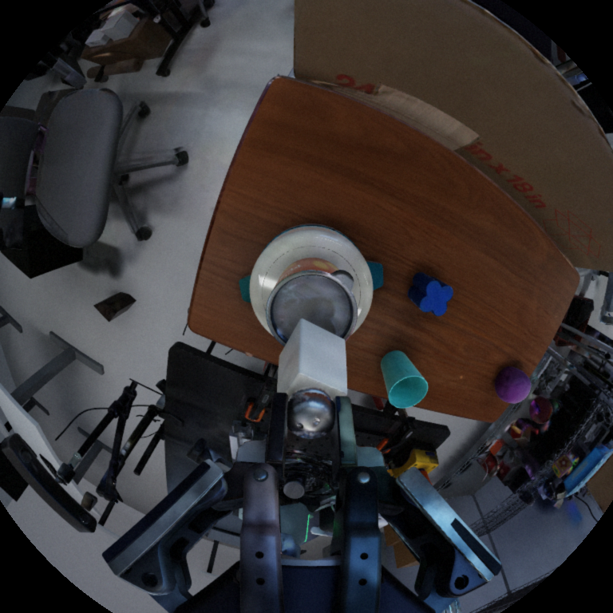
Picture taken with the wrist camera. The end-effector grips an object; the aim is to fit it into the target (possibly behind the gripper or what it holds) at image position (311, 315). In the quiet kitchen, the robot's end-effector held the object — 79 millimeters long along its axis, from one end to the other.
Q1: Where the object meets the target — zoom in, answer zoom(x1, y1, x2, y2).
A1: zoom(180, 250, 440, 510)
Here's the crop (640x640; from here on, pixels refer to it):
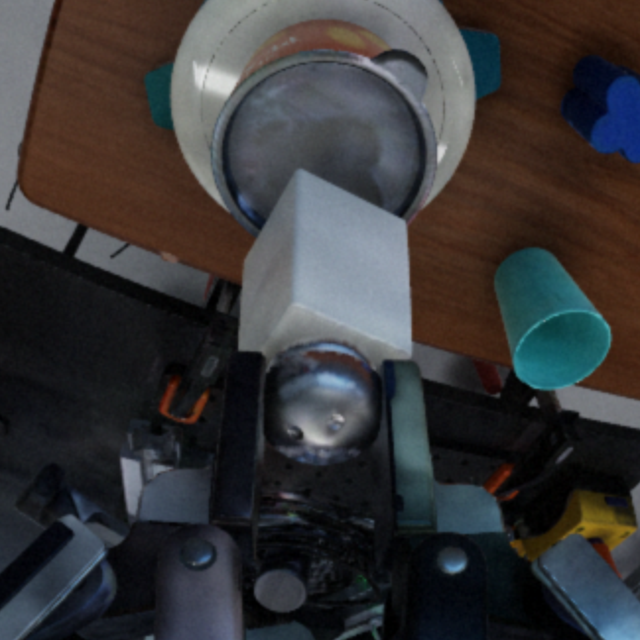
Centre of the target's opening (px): (323, 162)
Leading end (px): (323, 241)
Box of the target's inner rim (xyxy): [222, 63, 425, 249]
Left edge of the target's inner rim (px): (222, 160)
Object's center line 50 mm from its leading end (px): (323, 349)
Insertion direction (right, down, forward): [0.03, -0.35, 0.94]
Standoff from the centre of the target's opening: 5.9 mm
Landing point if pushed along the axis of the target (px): (324, 231)
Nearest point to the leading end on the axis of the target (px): (323, 170)
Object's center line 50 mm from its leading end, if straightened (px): (321, 354)
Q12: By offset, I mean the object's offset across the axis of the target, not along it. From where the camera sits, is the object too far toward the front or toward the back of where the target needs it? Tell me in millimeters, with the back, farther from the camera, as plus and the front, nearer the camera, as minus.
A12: +22.3 mm
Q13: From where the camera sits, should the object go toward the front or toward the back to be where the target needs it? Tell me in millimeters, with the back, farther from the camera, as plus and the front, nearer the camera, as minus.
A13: -22.3 mm
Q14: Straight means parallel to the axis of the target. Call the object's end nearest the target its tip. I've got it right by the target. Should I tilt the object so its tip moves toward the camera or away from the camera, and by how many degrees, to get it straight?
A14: Tip toward the camera, 2°
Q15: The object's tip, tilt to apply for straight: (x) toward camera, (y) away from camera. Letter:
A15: x
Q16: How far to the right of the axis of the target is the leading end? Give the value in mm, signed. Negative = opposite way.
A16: 0.5
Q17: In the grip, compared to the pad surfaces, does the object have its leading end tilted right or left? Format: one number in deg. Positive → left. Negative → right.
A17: -1
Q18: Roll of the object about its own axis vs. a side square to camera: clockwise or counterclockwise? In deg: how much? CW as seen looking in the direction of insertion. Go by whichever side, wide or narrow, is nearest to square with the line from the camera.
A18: Clockwise, 28°
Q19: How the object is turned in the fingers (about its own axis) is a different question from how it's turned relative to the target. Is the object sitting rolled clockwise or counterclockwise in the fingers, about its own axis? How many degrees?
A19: Clockwise, 24°
